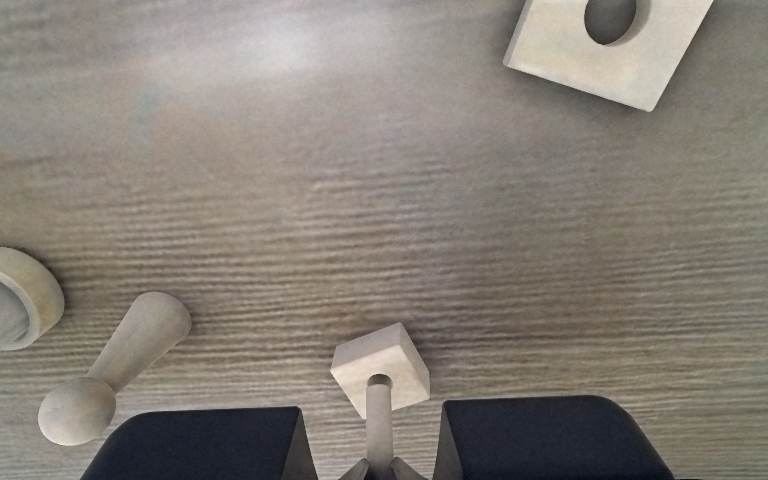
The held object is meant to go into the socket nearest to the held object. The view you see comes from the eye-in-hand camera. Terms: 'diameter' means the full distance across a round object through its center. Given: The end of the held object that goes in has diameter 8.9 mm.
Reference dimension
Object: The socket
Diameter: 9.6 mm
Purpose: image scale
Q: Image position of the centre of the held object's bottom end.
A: (378, 387)
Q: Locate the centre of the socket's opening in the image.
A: (380, 384)
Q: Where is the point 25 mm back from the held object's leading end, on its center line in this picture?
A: (379, 465)
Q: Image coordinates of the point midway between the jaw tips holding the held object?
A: (379, 469)
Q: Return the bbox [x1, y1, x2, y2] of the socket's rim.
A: [367, 374, 392, 394]
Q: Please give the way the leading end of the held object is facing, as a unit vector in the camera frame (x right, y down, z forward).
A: [-0.03, -0.79, 0.62]
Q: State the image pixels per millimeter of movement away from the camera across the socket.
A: 2.0
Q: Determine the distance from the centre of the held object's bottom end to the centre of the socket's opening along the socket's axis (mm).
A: 11.7 mm
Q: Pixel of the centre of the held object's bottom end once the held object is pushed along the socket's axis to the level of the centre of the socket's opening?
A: (380, 365)
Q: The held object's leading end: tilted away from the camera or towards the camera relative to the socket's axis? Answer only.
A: towards
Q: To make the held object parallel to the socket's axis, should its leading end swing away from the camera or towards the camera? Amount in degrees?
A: away, 26 degrees
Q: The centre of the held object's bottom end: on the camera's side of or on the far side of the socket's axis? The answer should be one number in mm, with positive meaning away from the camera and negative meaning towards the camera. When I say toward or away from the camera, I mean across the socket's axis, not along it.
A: -9.3
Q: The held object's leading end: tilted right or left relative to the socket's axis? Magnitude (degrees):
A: left, 7 degrees
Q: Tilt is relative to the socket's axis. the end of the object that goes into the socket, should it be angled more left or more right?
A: right
